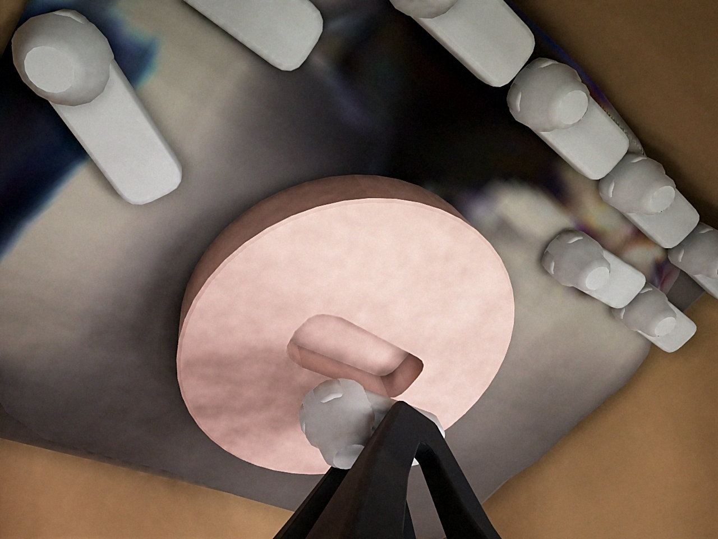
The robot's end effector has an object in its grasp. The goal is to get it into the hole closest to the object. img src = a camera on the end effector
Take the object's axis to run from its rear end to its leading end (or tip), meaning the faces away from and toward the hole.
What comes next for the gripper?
Move the object 2.2 mm right and 3.4 mm closer to the camera. Then slide it straight in.
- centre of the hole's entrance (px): (358, 358)
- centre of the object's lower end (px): (370, 413)
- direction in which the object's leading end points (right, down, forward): [-0.27, -0.51, 0.81]
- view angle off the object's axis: 51°
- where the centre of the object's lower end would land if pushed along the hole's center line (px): (354, 368)
